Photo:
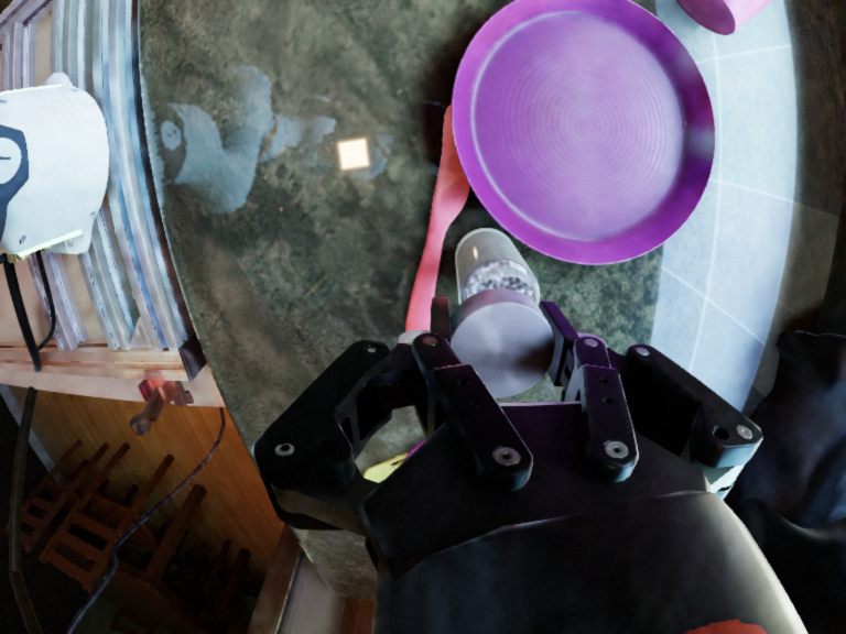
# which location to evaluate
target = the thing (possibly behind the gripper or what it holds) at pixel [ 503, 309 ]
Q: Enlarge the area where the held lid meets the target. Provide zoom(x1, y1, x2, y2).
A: zoom(410, 240, 610, 440)
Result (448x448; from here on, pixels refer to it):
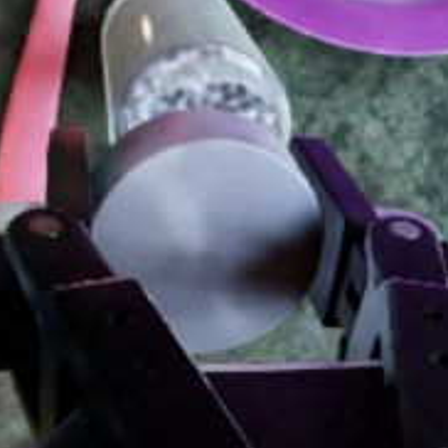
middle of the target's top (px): [209, 155]
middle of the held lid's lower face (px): [193, 215]
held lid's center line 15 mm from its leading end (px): [206, 255]
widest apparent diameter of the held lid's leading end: 227 px
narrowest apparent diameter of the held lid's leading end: 199 px
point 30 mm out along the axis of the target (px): [231, 222]
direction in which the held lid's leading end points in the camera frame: [0.02, -0.41, 0.91]
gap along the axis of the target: 26 mm
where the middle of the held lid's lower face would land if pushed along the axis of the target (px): [179, 157]

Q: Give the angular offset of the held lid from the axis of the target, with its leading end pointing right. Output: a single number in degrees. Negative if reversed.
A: -2.0

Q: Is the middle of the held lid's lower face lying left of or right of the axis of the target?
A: left

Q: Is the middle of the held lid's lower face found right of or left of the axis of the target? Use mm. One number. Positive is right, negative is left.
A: -6
